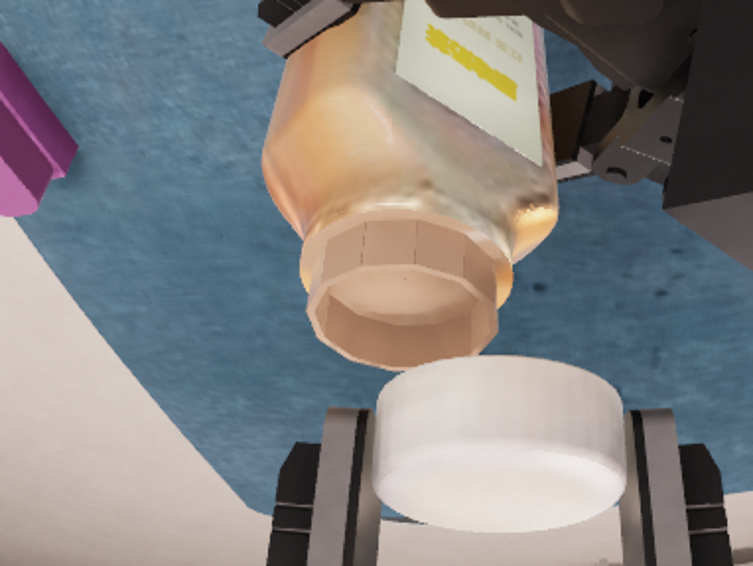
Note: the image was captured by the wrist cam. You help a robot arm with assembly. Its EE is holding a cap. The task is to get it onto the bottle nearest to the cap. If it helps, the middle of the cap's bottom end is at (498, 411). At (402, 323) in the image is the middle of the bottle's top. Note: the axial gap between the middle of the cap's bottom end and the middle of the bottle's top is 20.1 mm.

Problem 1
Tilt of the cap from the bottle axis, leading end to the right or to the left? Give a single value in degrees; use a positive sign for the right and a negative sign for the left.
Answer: 1
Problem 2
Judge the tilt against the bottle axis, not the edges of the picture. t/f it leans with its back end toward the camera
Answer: false
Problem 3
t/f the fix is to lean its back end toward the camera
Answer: true
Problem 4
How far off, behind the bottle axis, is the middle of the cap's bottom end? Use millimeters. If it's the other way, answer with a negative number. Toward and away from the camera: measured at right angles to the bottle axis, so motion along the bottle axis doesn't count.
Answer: -4.3
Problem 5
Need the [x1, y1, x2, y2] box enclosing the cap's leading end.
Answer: [377, 352, 621, 457]
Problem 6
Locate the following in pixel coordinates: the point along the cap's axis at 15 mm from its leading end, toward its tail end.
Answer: (499, 495)
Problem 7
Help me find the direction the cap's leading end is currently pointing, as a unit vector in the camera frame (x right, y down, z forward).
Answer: [-0.01, -0.70, 0.71]
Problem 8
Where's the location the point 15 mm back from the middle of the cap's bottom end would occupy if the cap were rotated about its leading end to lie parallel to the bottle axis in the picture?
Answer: (500, 493)
